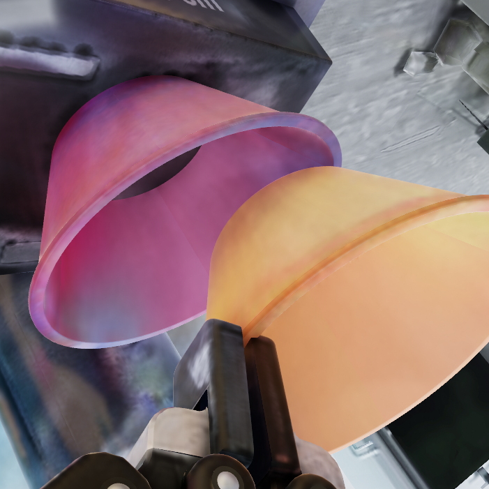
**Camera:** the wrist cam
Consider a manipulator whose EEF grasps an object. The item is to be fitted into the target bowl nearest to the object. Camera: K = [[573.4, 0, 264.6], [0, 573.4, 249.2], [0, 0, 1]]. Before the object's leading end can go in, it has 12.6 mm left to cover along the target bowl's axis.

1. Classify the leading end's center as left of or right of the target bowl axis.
Right

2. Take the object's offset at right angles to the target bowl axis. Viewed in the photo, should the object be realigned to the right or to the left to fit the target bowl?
Left

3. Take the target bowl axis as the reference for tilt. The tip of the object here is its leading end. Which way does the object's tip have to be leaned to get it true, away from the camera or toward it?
Toward

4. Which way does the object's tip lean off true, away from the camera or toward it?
Away

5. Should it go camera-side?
Yes.

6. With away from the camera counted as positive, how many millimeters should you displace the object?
-7.7 mm

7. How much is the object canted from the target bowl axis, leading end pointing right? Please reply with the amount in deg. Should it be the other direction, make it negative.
+1
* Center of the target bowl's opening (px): (202, 247)
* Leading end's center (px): (290, 236)
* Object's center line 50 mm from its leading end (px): (368, 342)
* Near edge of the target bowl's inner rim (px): (138, 178)
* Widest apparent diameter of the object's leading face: 177 px
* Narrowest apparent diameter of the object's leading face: 105 px
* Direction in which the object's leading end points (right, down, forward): [-0.45, -0.66, 0.60]
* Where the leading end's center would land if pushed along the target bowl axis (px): (271, 211)
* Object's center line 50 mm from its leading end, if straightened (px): (374, 351)
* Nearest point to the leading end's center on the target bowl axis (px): (220, 275)
